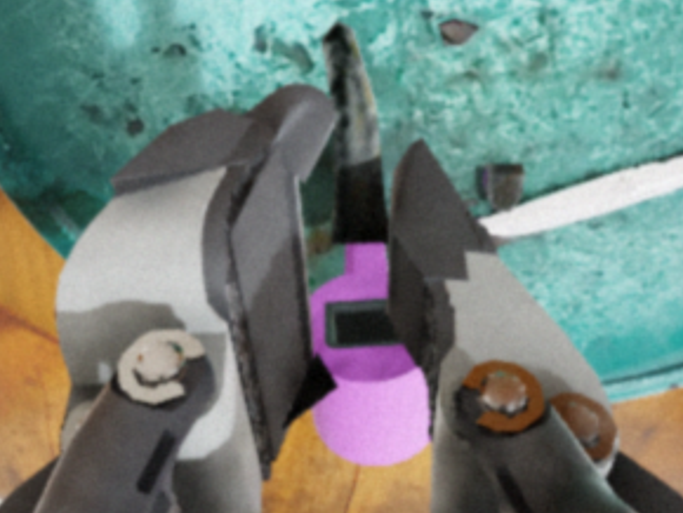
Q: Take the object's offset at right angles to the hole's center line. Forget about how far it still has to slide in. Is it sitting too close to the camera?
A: Yes
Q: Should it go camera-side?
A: No.
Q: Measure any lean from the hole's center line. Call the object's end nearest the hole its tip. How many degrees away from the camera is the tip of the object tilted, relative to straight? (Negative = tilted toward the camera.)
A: -11°
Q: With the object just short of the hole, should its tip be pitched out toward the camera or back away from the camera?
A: Back away from the camera
